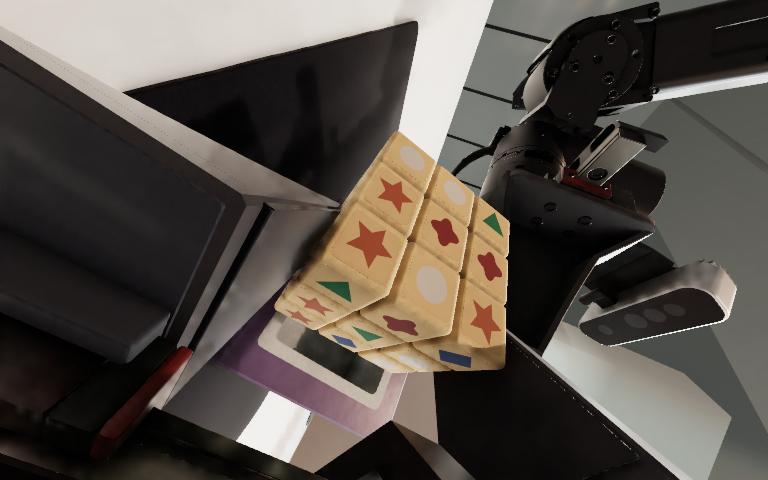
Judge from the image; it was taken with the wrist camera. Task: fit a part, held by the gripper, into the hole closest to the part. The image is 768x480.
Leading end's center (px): (361, 285)
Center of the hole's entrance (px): (356, 312)
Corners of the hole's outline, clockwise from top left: (341, 236), (413, 295), (374, 397), (272, 337)
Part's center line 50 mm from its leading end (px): (428, 242)
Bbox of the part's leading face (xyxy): [272, 211, 422, 373]
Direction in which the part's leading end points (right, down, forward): [-0.50, 0.41, 0.76]
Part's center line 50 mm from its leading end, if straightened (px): (441, 265)
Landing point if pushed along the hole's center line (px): (345, 289)
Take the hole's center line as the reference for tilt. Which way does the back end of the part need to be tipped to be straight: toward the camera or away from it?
The back end needs to be tipped away from the camera.
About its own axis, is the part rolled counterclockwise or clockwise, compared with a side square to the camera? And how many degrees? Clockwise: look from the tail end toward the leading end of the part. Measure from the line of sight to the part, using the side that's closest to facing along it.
Counterclockwise, 29°
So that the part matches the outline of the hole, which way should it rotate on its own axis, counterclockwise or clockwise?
Clockwise
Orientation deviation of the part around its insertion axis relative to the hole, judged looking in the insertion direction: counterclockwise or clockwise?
counterclockwise
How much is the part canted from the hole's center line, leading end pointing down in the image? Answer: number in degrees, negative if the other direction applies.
9
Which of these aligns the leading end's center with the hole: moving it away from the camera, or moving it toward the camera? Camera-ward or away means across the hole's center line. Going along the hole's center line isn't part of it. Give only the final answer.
Away
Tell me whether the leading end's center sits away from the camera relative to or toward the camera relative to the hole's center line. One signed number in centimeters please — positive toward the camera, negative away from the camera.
0.48
